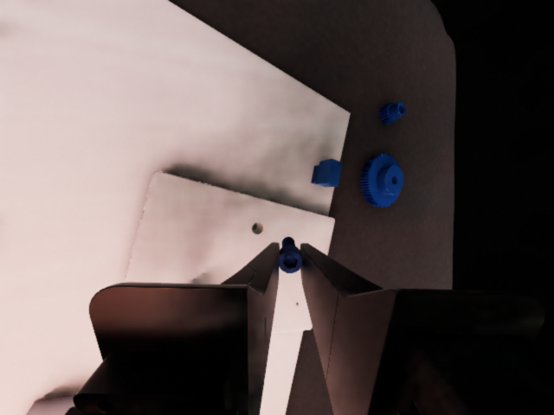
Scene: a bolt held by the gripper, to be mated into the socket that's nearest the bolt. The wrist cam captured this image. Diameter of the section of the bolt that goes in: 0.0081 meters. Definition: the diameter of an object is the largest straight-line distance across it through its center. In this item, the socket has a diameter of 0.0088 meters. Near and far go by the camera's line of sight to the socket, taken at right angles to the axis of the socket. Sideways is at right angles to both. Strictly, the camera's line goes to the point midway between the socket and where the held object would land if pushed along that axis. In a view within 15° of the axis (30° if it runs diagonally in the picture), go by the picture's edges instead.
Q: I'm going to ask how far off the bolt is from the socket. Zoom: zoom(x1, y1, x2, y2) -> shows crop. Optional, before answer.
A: zoom(220, 170, 350, 300)
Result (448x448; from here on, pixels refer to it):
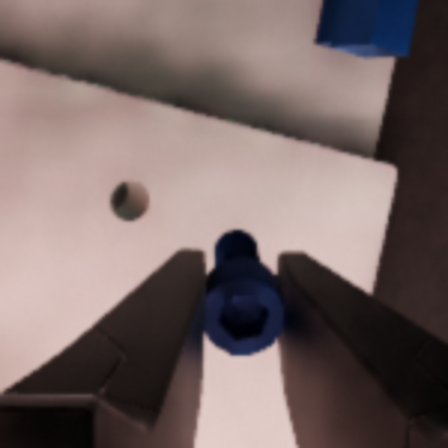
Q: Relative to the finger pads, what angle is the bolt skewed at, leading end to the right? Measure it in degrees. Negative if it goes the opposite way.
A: 1
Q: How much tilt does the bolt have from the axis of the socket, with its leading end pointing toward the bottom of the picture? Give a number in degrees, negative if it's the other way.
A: -18
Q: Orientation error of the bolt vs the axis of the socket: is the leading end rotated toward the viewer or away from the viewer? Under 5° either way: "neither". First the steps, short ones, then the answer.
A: Leading end at (236, 249)
20 mm back along its center line: (240, 293)
If it were straight, that would be at (297, 275)
The difference has a component of 37.2 px toward the viewer
At about 5.15 px/mm, that's 37.2 / 5.15 = 7.2 mm
Its back end leans asin(7.2 / 20) = 21° that way, so its leading end points away from the viewer
So: Away
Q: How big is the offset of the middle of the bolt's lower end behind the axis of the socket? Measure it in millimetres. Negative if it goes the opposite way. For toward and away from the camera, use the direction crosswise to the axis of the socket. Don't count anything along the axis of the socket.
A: 10.3
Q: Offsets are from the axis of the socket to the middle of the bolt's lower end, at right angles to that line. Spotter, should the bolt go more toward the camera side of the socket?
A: Yes
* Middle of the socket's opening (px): (130, 200)
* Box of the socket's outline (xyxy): [111, 180, 148, 220]
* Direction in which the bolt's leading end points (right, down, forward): [0.02, -0.18, 0.98]
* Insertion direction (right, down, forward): [-0.44, -0.05, 0.89]
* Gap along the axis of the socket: 31.7 mm
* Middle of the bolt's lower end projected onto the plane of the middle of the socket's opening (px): (167, 219)
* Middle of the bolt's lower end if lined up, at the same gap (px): (192, 227)
